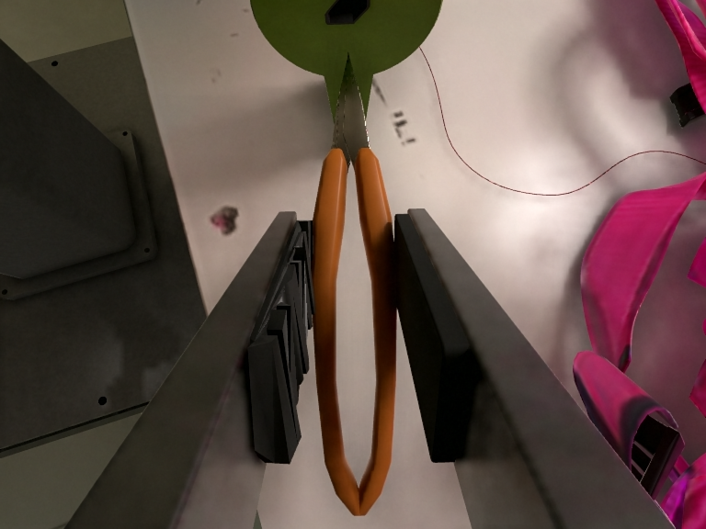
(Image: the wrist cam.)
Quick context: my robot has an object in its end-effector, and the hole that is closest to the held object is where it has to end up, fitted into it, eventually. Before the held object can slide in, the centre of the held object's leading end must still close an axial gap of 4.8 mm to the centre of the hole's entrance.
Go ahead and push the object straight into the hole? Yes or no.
No. Swing the object's tail end 6° towards the camera, pivoting on its leading end. Shift the object 8.1 mm towards the camera. Then guide it straight in.
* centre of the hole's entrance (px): (347, 10)
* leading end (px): (348, 54)
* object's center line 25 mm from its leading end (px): (350, 147)
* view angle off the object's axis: 53°
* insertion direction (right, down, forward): [-0.03, -0.97, 0.26]
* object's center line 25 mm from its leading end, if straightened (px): (351, 141)
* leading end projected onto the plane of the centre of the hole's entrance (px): (347, 39)
